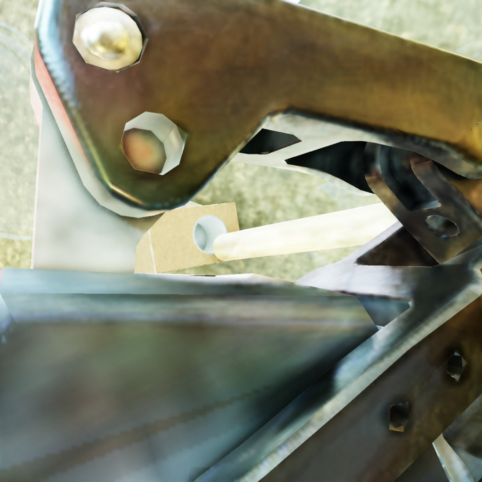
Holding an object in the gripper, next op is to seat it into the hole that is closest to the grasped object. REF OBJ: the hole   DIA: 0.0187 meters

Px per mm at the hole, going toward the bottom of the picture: 2.0
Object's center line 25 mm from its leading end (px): (250, 243)
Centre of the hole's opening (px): (210, 234)
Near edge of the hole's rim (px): (194, 237)
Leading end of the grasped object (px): (223, 247)
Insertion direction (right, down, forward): [-0.55, 0.09, 0.83]
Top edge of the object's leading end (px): (220, 234)
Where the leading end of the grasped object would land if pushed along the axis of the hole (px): (218, 248)
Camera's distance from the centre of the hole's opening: 24.4 cm
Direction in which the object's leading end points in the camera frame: [-0.52, 0.09, 0.85]
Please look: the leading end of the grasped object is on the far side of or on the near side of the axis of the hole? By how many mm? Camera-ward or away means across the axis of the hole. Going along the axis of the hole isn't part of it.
Far side, 2.7 mm
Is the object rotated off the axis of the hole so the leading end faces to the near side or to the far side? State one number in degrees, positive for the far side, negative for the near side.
1
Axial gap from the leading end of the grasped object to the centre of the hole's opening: 4.9 mm
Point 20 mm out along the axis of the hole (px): (232, 230)
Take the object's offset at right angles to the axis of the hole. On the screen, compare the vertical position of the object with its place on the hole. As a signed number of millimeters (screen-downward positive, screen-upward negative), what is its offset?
+7.5 mm
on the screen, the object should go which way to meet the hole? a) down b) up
b
